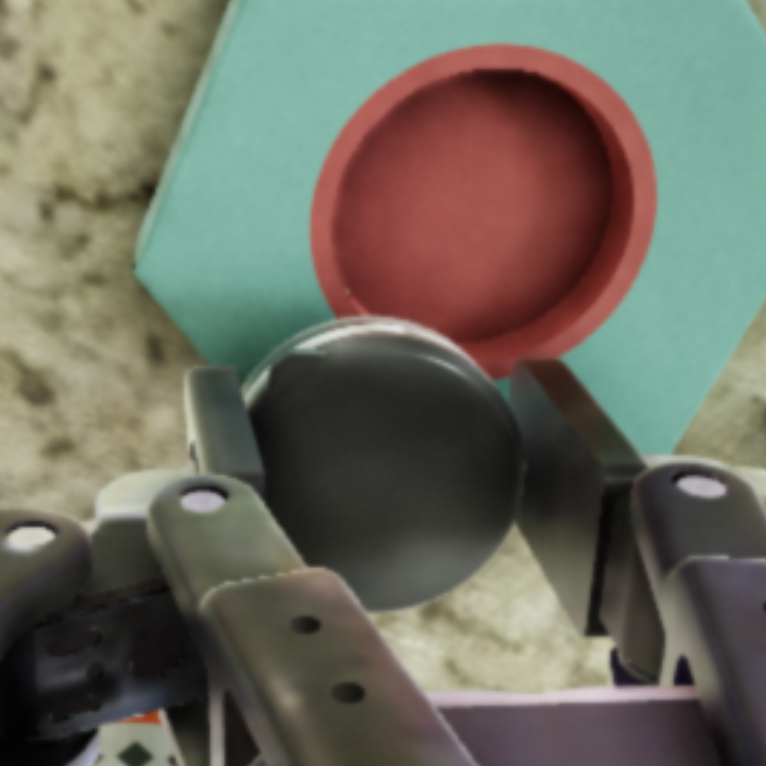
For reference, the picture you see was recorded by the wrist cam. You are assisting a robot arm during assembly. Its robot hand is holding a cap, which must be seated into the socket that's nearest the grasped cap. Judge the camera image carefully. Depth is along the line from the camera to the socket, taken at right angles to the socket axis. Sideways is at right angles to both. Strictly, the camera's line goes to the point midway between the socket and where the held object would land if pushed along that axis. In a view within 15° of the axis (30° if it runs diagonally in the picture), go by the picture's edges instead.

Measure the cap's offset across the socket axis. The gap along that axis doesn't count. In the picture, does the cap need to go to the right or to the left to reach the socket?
It needs to go to the right.

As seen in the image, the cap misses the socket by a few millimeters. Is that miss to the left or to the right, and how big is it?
To the left, 30.8 mm

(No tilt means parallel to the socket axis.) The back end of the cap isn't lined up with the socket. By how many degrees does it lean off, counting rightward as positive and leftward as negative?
+3.1°

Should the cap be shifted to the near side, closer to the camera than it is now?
Yes

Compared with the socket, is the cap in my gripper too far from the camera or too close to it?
It's too far from the camera.

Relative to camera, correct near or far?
Near

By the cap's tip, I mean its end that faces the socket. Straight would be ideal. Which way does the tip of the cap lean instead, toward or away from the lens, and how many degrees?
Away from the lens, 4.0°

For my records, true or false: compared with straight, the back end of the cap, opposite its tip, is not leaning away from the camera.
True

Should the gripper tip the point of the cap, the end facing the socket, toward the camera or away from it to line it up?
Toward the camera
